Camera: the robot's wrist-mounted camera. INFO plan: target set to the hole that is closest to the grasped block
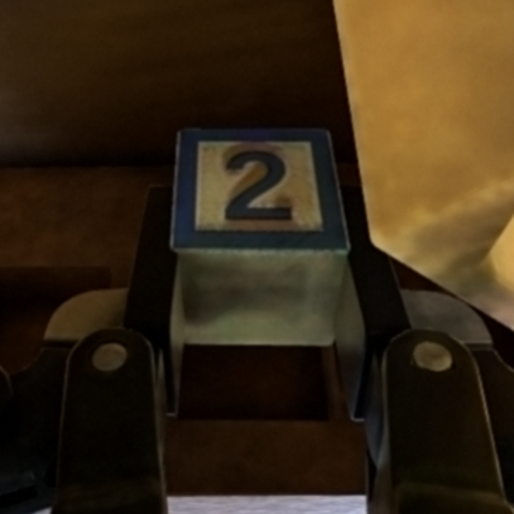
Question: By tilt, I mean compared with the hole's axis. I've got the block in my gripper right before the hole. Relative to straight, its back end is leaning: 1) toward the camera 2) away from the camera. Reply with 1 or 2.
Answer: 2

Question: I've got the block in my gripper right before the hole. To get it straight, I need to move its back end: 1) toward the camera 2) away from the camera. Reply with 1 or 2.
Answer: 1

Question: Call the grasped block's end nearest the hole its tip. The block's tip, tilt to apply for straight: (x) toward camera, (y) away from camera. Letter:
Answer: y

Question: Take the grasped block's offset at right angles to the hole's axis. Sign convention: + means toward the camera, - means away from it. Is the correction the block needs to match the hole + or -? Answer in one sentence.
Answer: The correction is +.

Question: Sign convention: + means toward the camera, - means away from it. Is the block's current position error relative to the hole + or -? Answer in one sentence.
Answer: The error is -.

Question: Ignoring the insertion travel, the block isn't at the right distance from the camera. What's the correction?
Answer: Bring it closer to the camera.
